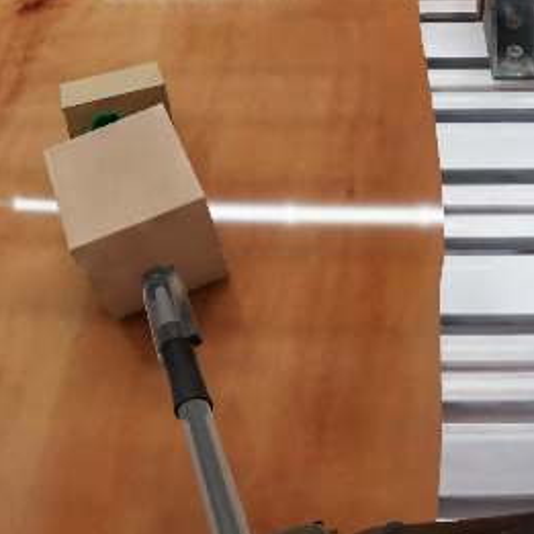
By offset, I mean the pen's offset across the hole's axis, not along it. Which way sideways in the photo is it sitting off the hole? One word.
right

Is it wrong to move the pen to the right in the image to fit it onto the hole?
Yes

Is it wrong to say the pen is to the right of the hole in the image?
No

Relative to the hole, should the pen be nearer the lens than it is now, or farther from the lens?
Nearer
